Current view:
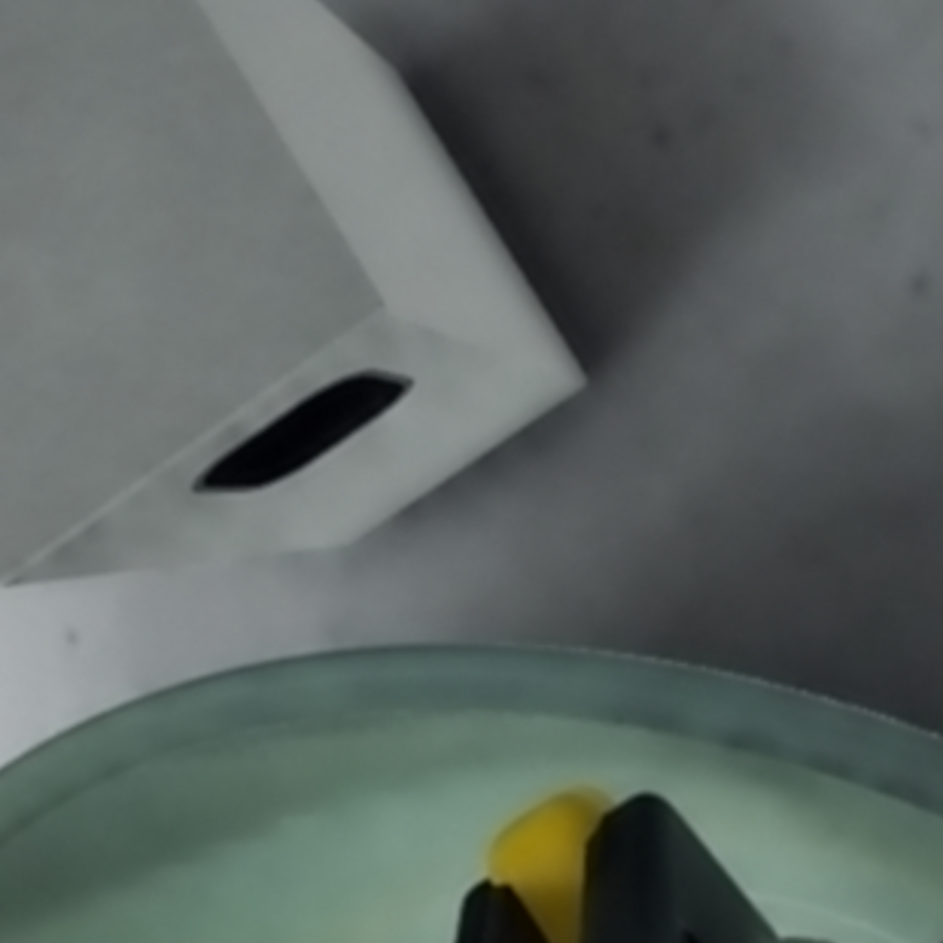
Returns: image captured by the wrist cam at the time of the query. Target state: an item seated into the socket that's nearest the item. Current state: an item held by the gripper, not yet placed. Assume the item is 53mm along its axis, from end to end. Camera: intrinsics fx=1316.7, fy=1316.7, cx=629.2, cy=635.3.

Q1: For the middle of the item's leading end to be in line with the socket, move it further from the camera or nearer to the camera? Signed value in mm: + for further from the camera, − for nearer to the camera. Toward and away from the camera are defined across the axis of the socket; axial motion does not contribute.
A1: -2.3
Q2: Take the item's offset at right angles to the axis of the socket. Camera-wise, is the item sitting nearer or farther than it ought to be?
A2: farther
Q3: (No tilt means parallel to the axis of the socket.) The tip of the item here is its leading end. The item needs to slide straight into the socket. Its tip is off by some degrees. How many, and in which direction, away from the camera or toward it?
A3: 6.9 degrees, away from the camera.
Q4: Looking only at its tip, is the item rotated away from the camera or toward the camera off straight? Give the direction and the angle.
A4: Away from the camera, 6.9°
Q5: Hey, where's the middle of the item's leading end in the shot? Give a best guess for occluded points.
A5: (533, 808)
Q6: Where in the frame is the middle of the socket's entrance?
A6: (307, 434)
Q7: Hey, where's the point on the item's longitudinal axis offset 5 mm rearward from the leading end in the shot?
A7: (565, 856)
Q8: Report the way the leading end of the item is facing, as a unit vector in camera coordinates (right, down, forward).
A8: [-0.56, -0.82, 0.11]
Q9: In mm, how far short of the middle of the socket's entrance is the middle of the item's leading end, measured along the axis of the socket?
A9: 37.9 mm
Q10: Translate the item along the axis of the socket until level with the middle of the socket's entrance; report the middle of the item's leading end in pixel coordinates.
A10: (306, 442)
